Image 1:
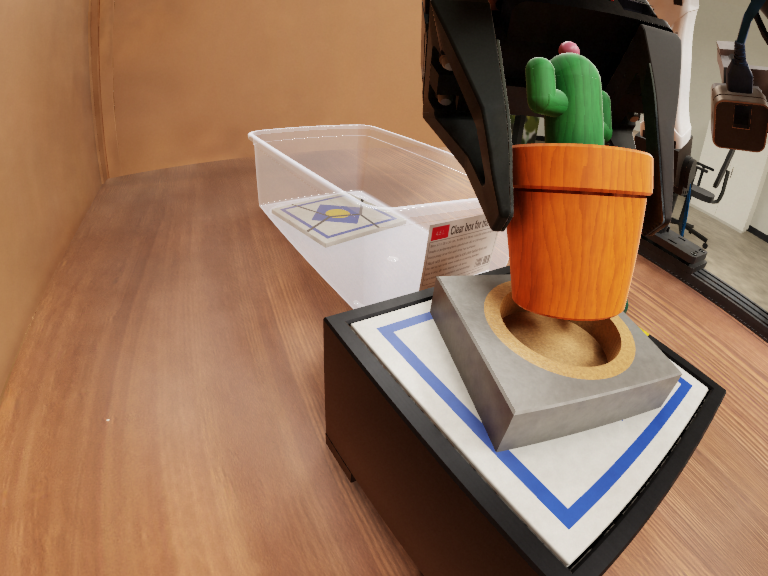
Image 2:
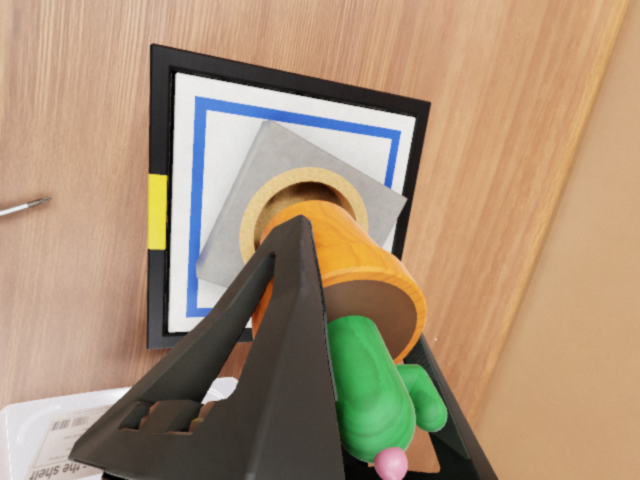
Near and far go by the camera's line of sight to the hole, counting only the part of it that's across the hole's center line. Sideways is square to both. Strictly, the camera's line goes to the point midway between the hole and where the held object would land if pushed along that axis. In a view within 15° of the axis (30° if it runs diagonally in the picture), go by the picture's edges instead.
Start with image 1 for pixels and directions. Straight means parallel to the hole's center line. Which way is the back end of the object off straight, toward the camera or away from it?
Away from the camera, by 11°.

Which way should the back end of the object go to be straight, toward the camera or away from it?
Toward the camera, by 11°.

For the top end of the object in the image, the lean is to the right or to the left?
left

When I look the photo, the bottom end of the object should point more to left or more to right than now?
left

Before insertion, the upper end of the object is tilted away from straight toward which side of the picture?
Left

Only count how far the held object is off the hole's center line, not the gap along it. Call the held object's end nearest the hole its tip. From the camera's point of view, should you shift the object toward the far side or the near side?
The near side

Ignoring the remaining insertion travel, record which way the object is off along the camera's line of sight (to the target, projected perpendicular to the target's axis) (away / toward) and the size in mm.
Away, 2.2 mm

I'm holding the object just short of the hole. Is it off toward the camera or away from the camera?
It's off away from the camera.
